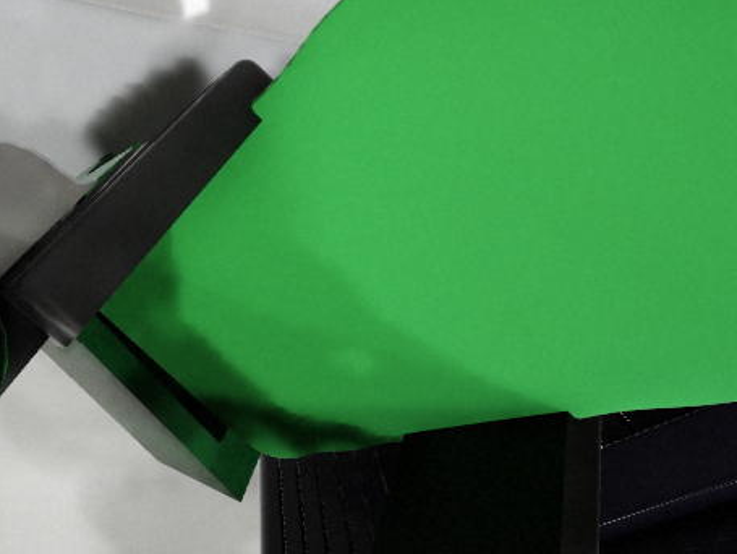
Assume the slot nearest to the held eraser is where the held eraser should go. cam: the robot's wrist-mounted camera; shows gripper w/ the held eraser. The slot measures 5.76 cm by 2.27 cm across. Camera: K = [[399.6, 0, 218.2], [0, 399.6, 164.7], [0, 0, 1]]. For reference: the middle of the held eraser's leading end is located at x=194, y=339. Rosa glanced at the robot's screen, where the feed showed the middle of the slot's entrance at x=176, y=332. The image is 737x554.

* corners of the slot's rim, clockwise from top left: x=133, y=221, x=258, y=365, x=220, y=444, x=69, y=288
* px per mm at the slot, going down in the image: 4.2
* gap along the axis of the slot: 11 mm
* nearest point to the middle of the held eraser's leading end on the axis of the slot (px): x=202, y=333
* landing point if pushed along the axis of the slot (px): x=168, y=337
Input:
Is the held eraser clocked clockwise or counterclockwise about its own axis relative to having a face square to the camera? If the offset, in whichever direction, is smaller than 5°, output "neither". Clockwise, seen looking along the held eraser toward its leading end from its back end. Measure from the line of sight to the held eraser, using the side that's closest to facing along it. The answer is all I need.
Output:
counterclockwise
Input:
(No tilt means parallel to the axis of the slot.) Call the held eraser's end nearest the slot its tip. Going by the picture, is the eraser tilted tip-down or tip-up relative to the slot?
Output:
tip-down
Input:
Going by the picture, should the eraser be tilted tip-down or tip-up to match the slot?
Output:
tip-up
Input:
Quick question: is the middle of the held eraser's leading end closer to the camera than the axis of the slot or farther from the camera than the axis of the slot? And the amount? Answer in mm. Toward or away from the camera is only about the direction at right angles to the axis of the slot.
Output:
closer, 2 mm
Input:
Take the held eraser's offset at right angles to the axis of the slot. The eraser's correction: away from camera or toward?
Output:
Away from the camera.
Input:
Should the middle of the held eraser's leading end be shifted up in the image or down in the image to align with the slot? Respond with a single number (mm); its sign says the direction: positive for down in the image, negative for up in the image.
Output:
-1
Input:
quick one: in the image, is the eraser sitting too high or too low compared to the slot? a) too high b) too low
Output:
b
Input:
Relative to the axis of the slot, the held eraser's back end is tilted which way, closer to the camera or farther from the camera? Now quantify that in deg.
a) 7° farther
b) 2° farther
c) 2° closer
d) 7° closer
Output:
d
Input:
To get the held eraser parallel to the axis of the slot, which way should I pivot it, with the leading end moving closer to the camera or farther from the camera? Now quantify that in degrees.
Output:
closer, 7°
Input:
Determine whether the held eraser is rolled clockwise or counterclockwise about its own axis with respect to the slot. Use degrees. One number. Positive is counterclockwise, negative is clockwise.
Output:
-2
